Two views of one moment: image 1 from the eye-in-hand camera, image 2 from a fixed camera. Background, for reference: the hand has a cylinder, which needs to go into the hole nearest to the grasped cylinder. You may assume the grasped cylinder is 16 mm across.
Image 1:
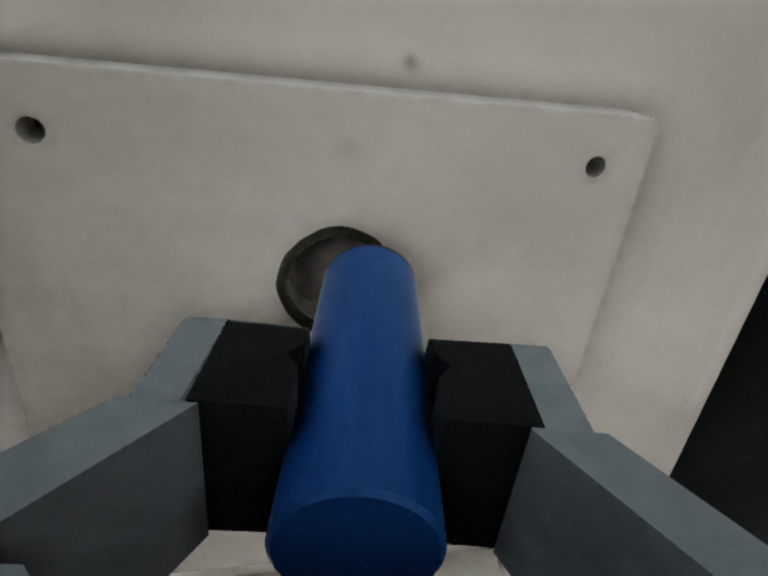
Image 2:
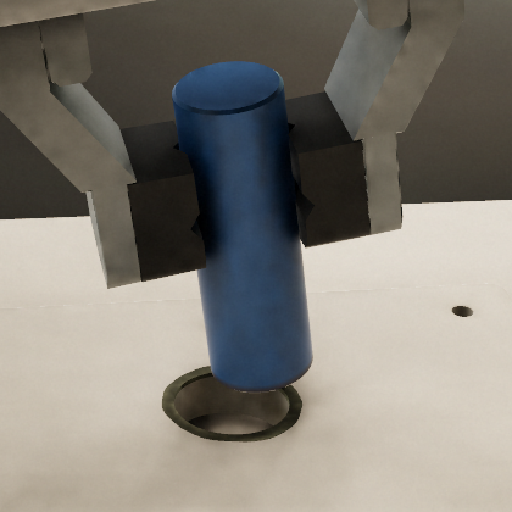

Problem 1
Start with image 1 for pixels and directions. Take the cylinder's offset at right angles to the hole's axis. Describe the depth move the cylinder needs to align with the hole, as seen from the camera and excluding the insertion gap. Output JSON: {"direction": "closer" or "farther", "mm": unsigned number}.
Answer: {"direction": "farther", "mm": 1}
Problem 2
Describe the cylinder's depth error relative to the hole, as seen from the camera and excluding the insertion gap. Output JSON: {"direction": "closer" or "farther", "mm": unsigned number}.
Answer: {"direction": "closer", "mm": 1}
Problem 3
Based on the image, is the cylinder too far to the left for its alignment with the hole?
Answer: No
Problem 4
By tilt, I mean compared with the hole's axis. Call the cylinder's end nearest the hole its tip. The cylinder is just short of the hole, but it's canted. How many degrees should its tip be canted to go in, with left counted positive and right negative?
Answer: +10.3°
